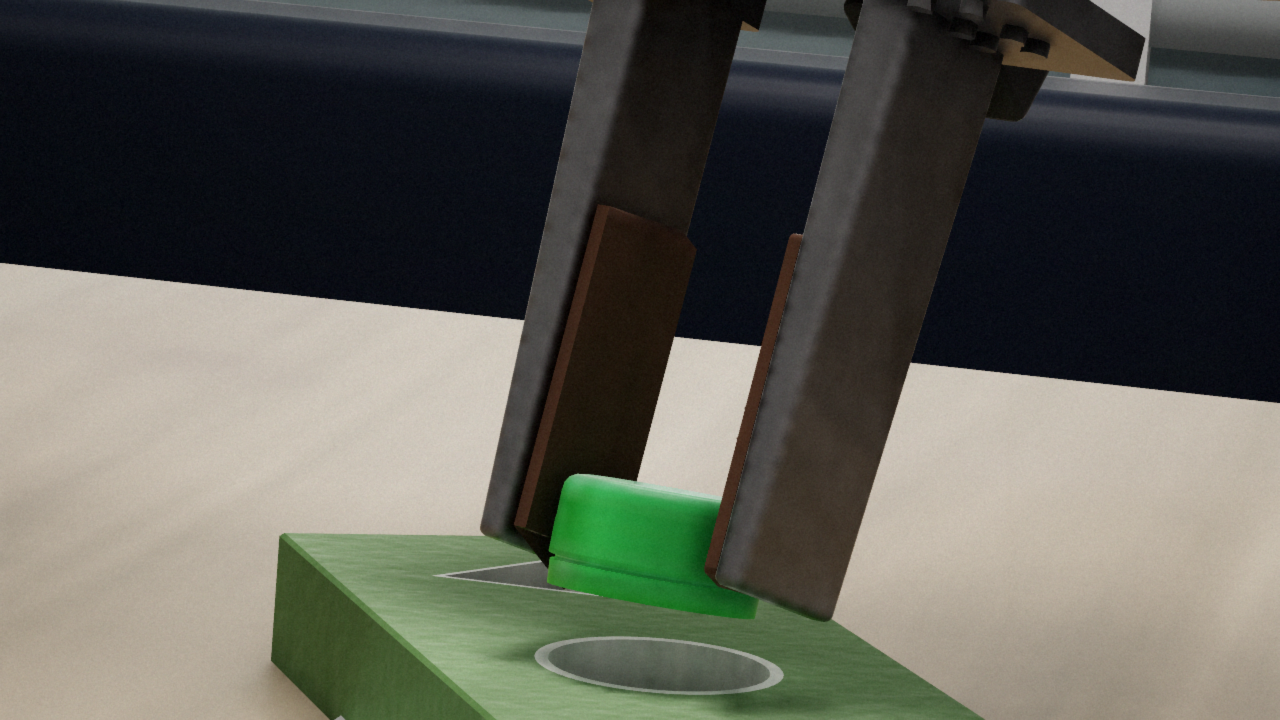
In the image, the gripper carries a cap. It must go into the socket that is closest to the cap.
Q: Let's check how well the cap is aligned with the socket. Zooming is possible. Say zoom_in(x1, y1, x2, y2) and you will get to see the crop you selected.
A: zoom_in(390, 270, 840, 720)
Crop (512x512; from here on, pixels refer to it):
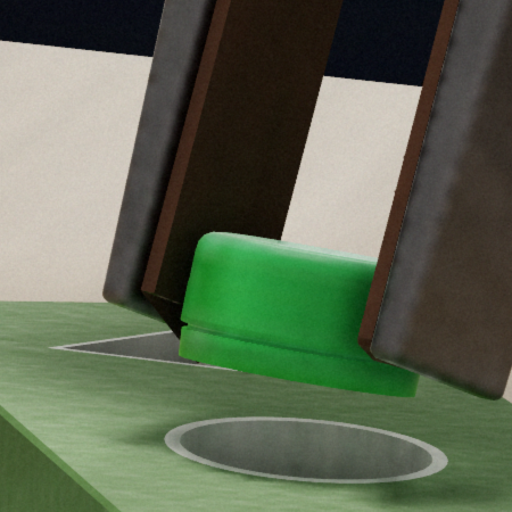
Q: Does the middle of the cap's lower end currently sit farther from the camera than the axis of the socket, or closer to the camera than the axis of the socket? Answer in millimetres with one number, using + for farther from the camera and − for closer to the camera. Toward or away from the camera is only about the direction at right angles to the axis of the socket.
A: -3.5
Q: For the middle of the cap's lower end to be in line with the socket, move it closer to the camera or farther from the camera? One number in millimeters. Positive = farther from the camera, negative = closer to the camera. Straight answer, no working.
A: 3.5
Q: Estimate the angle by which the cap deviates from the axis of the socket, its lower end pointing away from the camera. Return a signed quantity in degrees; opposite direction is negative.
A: -9
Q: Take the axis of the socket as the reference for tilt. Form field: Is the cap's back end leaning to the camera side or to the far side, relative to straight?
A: The back end leans 9° to the far side.
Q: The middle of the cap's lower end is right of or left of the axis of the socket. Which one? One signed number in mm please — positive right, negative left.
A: -1.8
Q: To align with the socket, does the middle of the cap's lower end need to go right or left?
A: right
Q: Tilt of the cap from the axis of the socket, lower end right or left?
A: left
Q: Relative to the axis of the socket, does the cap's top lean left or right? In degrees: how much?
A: right, 5°
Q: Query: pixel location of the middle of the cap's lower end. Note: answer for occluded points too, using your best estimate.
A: (296, 375)
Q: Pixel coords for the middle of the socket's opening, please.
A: (306, 449)
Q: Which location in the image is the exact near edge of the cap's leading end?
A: (297, 381)
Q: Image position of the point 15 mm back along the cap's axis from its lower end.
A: (318, 253)
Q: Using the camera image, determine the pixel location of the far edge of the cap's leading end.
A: (295, 369)
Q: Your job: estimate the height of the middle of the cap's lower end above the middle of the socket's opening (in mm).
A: 9.8 mm
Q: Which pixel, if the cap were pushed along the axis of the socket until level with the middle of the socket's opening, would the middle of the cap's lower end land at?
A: (290, 454)
